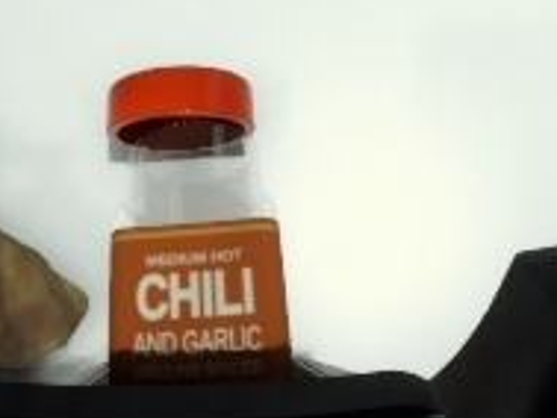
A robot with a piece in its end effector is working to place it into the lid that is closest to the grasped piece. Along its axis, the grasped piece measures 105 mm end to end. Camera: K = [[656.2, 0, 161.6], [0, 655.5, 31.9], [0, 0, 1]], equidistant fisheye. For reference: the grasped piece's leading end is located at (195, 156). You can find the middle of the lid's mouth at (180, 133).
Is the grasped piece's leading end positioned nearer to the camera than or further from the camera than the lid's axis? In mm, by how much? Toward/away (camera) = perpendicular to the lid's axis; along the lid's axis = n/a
Can't tell exactly from this view: somewhere between 10.0 mm nearer and 4.0 mm further. I'd look again from closer, or from another side.
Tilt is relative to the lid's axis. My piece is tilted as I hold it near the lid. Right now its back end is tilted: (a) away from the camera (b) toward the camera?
b
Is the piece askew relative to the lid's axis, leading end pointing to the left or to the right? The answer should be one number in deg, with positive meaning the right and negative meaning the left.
0
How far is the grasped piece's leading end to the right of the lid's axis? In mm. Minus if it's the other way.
+3.9
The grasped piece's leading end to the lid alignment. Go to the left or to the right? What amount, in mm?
3.9 mm left
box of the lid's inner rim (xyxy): [115, 115, 245, 148]
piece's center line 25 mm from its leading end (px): (198, 234)
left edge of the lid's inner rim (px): (115, 135)
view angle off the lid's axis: 75°
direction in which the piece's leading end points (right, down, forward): [-0.01, -0.76, 0.65]
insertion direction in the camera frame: [-0.02, -0.91, 0.40]
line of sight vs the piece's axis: 60°
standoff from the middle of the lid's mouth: 6.9 mm
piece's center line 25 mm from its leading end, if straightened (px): (197, 240)
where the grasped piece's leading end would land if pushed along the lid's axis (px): (194, 133)
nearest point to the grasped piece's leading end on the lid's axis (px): (181, 156)
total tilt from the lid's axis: 17°
